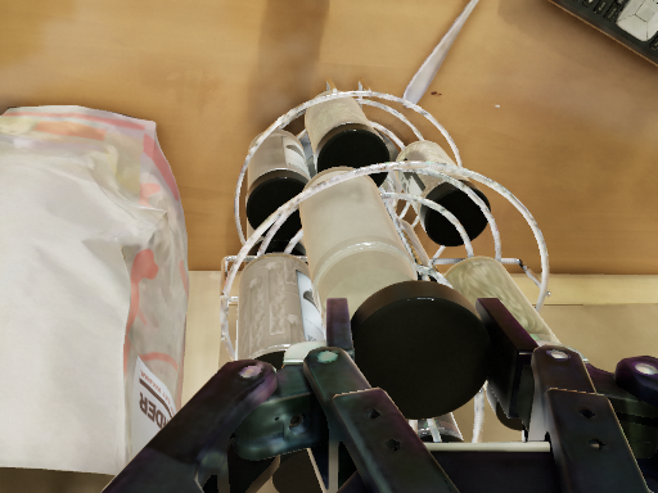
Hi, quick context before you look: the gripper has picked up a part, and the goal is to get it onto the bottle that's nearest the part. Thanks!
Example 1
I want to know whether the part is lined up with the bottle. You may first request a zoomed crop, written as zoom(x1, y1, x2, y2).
zoom(230, 170, 510, 450)
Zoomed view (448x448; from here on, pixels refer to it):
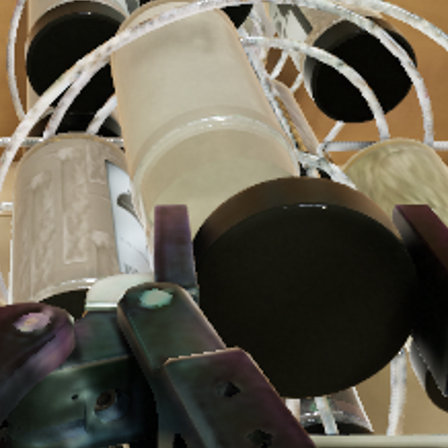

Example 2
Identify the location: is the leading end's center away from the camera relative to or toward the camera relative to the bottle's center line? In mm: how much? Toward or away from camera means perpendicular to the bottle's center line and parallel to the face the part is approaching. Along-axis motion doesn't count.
Toward, 3.5 mm

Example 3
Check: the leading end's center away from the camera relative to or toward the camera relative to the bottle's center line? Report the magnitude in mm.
Toward, 3.5 mm

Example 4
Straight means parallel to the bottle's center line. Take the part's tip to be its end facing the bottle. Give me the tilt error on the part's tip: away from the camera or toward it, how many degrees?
Away from the camera, 13°

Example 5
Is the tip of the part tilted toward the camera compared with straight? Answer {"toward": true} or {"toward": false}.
{"toward": false}

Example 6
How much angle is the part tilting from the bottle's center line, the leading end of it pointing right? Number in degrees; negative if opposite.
4

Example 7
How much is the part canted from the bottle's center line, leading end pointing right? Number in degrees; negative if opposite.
4

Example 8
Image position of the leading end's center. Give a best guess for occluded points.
(294, 273)

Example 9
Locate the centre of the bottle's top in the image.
(218, 190)

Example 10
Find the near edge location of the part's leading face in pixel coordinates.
(264, 180)

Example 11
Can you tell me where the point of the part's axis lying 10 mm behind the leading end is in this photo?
(301, 301)

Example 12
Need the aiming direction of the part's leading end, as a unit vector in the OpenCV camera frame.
[0.01, -0.37, 0.93]

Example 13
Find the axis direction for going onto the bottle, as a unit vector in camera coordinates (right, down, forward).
[-0.13, -0.53, 0.84]

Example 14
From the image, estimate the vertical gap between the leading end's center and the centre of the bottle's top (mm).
38.0 mm

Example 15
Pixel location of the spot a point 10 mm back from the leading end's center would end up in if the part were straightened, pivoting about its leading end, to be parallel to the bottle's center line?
(308, 308)

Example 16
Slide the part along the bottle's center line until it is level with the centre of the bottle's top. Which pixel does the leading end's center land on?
(251, 167)
